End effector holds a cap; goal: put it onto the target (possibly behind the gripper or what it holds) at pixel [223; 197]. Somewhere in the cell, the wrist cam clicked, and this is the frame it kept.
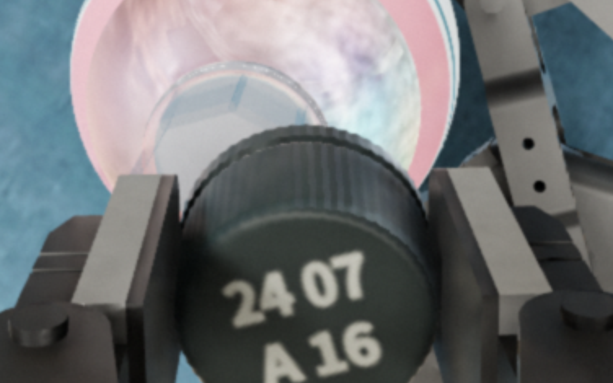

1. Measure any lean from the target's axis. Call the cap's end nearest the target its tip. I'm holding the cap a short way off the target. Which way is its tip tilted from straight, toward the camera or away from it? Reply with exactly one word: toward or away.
toward

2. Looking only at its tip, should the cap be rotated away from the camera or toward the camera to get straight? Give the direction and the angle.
Away from the camera, 7°

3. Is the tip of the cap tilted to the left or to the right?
The tip is tilted to the left.

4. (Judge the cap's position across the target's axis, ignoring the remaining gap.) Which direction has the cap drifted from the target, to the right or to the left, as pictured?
It has drifted to the right.

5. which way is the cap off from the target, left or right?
right
